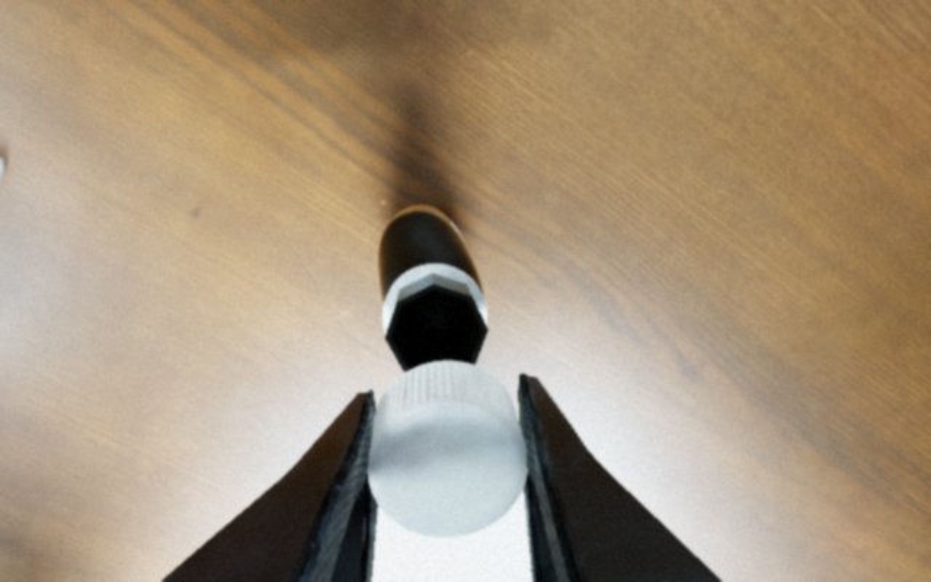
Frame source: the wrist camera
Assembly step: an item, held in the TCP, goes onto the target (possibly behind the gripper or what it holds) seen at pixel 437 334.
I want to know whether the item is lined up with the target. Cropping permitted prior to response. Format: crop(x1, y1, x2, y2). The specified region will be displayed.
crop(260, 200, 580, 520)
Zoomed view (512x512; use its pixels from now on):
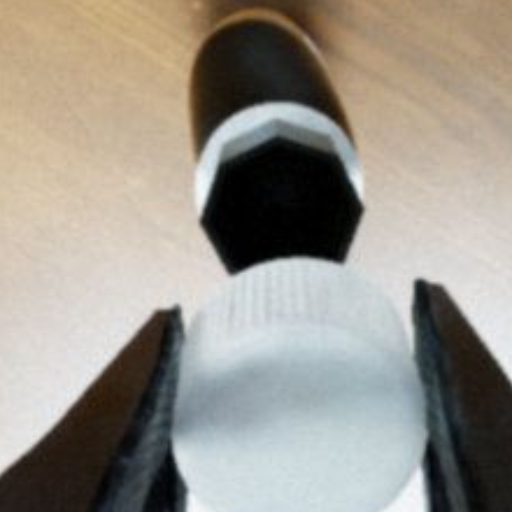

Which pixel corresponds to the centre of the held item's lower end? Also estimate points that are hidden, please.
(296, 361)

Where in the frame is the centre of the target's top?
(283, 216)

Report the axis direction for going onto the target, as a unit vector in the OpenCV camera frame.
[-0.09, -0.24, 0.97]

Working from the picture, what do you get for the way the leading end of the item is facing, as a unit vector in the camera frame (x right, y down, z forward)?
[-0.08, -0.27, 0.96]

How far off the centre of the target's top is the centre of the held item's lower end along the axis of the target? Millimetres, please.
18.1 mm

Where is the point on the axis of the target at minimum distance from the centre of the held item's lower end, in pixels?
(287, 261)

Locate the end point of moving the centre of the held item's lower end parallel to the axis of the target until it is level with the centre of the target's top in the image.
(291, 302)

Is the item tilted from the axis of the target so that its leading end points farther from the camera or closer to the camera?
closer

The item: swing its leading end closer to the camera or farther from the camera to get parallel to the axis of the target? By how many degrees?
farther, 2 degrees

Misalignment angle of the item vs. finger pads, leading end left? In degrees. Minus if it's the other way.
+2

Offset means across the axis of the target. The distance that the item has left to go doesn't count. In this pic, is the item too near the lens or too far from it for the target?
Too far
